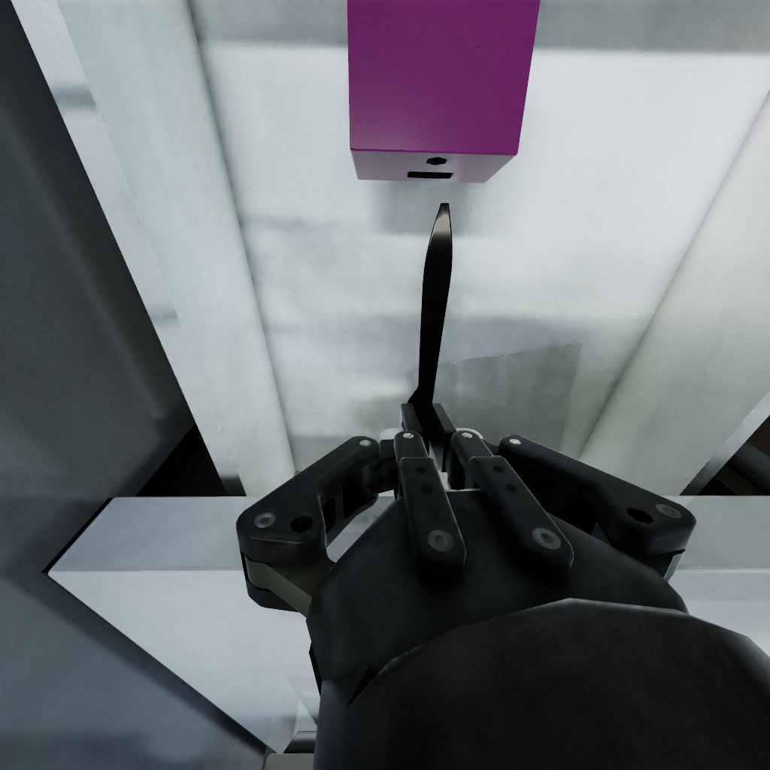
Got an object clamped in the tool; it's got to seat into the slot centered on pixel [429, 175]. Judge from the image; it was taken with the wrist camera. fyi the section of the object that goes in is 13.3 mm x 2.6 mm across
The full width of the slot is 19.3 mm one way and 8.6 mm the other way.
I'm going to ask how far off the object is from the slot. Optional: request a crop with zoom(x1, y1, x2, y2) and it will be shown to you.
zoom(350, 140, 550, 340)
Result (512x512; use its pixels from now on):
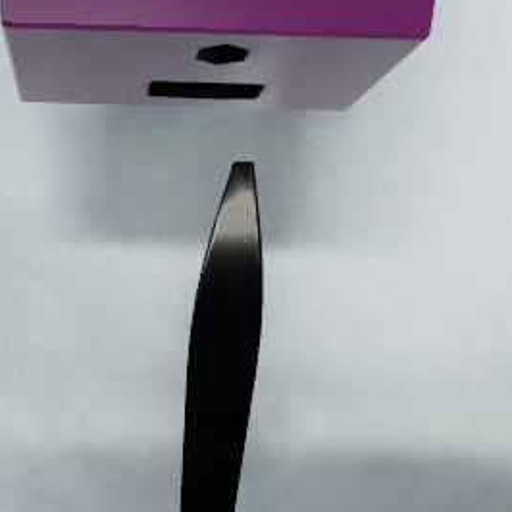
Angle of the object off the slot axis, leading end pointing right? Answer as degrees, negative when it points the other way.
+1
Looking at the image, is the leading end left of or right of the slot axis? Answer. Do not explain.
Right
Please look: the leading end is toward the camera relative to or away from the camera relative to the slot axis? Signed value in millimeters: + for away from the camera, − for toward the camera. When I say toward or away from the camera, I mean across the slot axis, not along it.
+2.3
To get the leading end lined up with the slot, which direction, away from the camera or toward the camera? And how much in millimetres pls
Toward, 2.3 mm
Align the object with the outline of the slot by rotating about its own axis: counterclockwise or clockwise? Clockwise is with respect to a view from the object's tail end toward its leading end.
Clockwise
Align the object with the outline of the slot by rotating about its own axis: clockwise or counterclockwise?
Clockwise
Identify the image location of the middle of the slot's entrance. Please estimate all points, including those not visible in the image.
[204, 90]
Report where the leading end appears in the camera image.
[243, 162]
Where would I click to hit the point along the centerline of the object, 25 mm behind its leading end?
[228, 315]
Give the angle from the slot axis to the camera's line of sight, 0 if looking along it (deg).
75 deg
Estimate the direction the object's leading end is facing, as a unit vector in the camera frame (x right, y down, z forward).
[0.04, -0.94, -0.33]
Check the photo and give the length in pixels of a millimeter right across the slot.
5.9
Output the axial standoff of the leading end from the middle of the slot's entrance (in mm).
10.2 mm
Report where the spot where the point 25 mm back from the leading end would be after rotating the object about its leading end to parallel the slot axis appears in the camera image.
[231, 316]
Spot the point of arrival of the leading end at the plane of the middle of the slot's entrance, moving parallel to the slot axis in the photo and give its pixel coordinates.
[248, 94]
